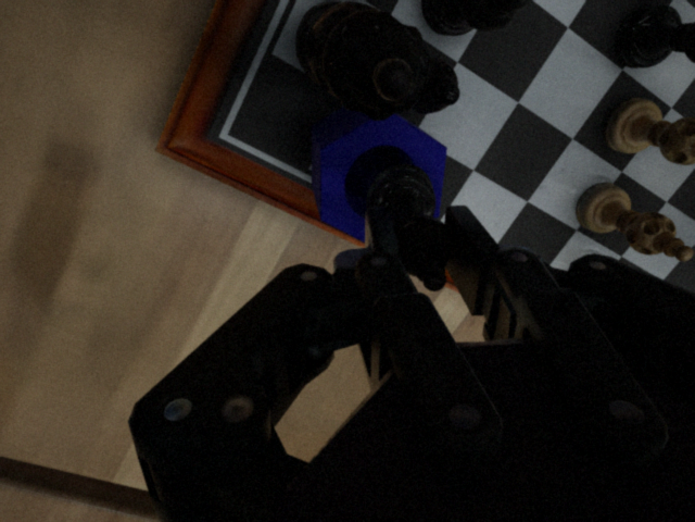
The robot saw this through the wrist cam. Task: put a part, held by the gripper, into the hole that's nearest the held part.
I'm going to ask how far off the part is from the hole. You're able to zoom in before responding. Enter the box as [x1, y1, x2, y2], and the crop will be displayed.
[290, 80, 510, 300]
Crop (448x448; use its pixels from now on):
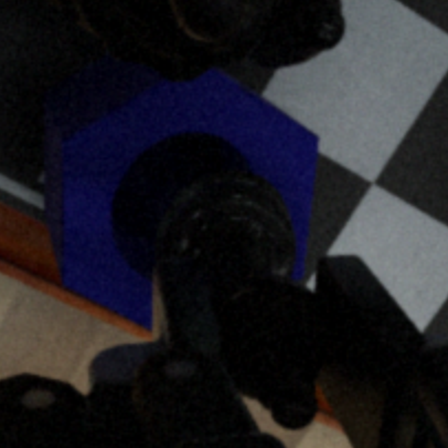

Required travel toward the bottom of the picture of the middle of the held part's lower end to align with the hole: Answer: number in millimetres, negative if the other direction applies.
-5

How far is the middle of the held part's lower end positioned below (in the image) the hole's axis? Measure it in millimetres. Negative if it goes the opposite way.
5

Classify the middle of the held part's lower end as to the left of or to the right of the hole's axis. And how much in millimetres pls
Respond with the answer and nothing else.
right, 7 mm

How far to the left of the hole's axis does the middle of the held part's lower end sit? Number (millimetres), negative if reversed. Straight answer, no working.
-7

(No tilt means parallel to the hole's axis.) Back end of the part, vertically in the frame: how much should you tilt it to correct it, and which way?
2°, up

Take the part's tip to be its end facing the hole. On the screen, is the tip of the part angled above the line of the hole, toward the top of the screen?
Yes

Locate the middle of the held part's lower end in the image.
(226, 240)

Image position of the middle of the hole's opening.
(189, 213)

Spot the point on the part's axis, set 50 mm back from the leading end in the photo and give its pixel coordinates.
(271, 353)

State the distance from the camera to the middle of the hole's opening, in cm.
20.3 cm

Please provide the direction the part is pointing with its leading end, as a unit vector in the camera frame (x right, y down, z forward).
[-0.05, -0.48, 0.88]

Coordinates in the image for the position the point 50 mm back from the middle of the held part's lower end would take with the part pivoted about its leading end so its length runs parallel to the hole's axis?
(301, 342)

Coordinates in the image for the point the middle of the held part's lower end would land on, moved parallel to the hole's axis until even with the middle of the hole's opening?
(222, 235)

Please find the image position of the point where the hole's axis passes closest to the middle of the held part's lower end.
(192, 217)
